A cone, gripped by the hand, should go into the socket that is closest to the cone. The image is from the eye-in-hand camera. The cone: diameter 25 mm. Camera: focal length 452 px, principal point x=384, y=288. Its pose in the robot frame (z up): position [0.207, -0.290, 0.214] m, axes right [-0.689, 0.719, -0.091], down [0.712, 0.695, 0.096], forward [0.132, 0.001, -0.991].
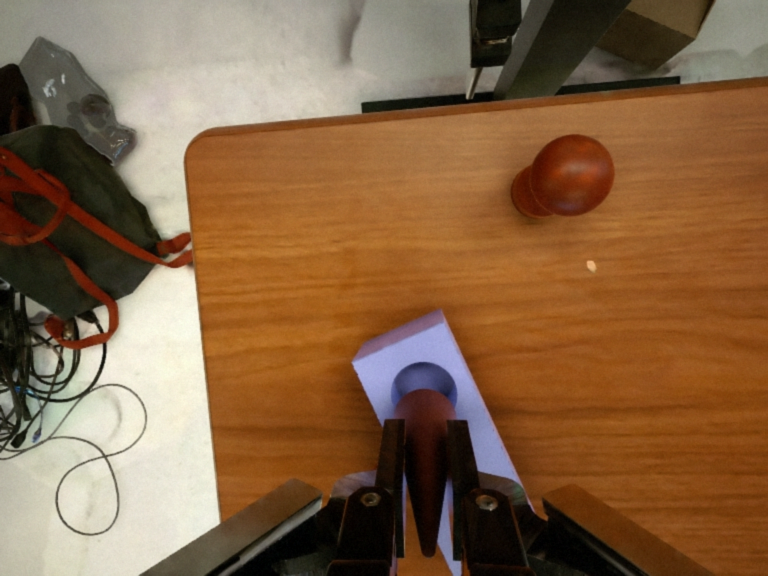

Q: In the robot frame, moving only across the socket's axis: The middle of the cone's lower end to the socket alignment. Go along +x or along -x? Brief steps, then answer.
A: Move right ≈ -0.5 mm, along [-0.69, 0.72, 0.00]
Move to the far side ≈ -9.1 mm, along [0.72, 0.69, 0.00]
x: -0.5 × -0.69 + -9.1 × 0.72 = -6.2 mm
=> -x
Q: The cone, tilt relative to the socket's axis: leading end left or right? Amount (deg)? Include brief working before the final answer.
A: Leading end at x=424, y=419
50 mm back along its center line: x=426, y=490
If it were straight, that would be at x=424, y=487
The difference has a component of 1.8 px right
At about 3.54 px/mm, that's 1.8 / 3.54 = 0.5 mm
Its rear end leans asin(0.5 / 50) = 1° that way, so its leading end points left
=> Left, 1 deg
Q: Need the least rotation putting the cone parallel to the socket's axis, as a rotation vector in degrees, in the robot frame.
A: [1, 0, 0]
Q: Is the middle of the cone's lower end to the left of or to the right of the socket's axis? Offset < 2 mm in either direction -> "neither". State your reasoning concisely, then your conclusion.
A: Leading end at x=424, y=419, socket at x=423, y=394
Gap along the axis ≈ 2.8 mm
Pushed straight in, it lands at x=424, y=416
Its miss has a component of 1.1 px right
Scale that way ≈ 2.52 px/mm
Offset = 1.1 / 2.52 = 0.4 mm
=> neither
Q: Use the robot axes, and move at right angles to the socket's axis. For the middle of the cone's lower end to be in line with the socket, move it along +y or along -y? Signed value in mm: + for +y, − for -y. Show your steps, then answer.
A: Move right ≈ -0.5 mm, along [-0.69, 0.72, 0.00]
Move to the far side ≈ -9.1 mm, along [0.72, 0.69, 0.00]
y: -0.5 × 0.72 + -9.1 × 0.69 = -6.6 mm
=> -6.6
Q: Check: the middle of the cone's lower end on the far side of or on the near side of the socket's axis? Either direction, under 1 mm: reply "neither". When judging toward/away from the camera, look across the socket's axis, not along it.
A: Far side
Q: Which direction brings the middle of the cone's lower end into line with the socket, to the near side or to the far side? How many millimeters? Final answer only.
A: Near side, 9.1 mm
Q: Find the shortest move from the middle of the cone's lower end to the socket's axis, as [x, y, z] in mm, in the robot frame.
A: [-6.3, -6.6, 0.0]
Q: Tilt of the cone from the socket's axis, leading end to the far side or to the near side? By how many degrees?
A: Near side, 1 deg
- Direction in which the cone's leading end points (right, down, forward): [0.08, -0.11, 0.99]
